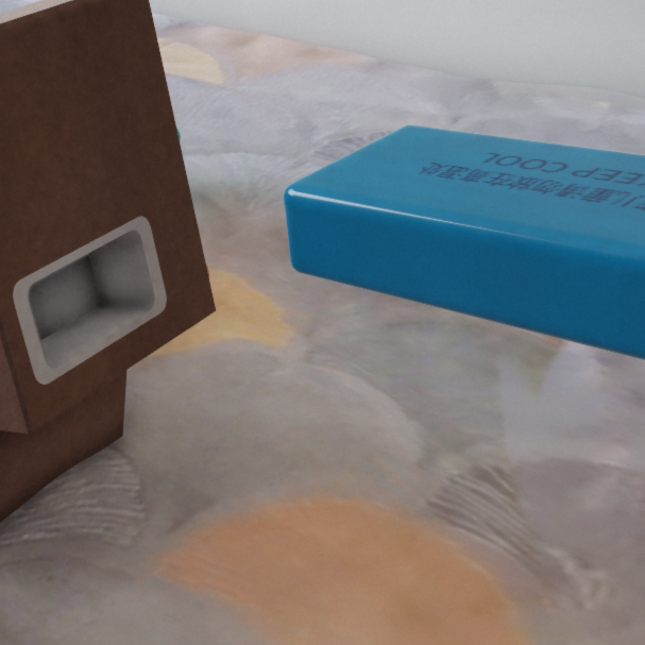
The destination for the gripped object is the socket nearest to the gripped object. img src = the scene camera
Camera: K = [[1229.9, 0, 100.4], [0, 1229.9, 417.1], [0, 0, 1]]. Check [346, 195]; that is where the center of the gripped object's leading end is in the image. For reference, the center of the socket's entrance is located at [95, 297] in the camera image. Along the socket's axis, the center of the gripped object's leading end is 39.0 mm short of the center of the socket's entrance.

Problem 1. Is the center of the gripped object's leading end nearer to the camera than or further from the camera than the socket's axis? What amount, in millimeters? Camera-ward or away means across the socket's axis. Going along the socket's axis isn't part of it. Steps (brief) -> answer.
Leading end at [346, 195], socket at [95, 297]
Gap along the axis ≈ 39.0 mm
Pushed straight in, it lands at [102, 207]
Its miss has a component of 8.8 px further from the camera
Scale that way ≈ 4.8 px/mm
Offset = 8.8 / 4.8 = 1.8 mm
Answer: 1.8 mm further
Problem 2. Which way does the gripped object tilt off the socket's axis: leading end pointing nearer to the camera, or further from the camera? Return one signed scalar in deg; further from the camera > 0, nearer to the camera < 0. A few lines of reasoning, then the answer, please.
If it were straight, the gripped object would be seen about 59° from end-on
It's seen about 52° from end-on
Its rear end leans 59 - 52 = 7° nearer to the camera, so its leading end points further from the camera
Answer: 7
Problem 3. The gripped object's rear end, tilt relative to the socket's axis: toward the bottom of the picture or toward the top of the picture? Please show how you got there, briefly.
Leading end at [346, 195]
30 mm back along its center line: [580, 239]
If it were straight, that would be at [603, 182]
The difference has a component of 56.7 px toward the bottom of the picture
At about 9.97 px/mm, that's 56.7 / 9.97 = 5.7 mm
Its rear end leans asin(5.7 / 30) = 11° that way, so its leading end points toward the top of the picture
Answer: Down
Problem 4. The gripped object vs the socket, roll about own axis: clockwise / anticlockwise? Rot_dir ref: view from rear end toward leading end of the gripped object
Anticlockwise
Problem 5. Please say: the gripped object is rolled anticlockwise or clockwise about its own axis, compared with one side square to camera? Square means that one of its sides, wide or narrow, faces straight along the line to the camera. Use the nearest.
Anticlockwise
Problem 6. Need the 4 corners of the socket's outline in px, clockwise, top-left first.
[24, 287], [138, 226], [157, 305], [48, 373]
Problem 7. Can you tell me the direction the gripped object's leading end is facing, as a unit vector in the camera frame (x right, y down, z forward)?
[-0.64, -0.28, 0.71]
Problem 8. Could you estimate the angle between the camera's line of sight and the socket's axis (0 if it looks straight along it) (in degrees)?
48
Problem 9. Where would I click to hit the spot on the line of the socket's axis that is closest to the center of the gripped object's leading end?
[337, 301]
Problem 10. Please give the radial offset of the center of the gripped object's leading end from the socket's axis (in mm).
12.5
